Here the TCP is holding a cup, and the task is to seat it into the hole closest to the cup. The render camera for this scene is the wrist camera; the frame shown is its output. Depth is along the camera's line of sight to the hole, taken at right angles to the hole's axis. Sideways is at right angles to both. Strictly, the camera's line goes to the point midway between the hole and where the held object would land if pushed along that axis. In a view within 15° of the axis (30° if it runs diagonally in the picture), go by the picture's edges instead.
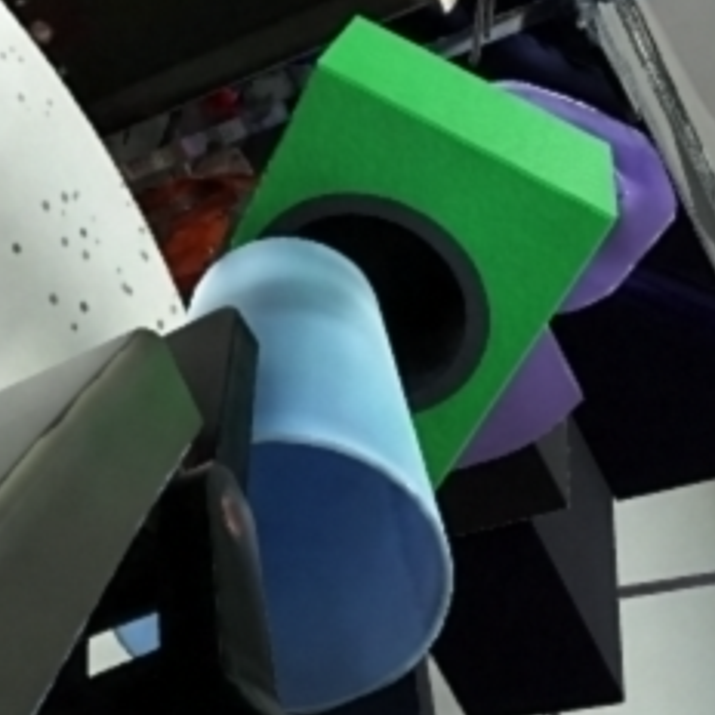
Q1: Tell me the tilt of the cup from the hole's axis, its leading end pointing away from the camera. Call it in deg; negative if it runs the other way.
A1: 5
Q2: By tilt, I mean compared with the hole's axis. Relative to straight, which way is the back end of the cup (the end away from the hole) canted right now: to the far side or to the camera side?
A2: Camera side
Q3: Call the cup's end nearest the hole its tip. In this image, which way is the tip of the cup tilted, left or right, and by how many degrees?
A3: Left, 14 degrees
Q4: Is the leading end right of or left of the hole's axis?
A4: Left
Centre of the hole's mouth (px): (361, 309)
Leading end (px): (284, 320)
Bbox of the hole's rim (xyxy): [262, 213, 466, 398]
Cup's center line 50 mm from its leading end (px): (277, 499)
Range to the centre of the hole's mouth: 21.1 cm
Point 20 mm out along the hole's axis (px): (340, 362)
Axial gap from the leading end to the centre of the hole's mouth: 15.0 mm
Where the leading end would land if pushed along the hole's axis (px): (303, 283)
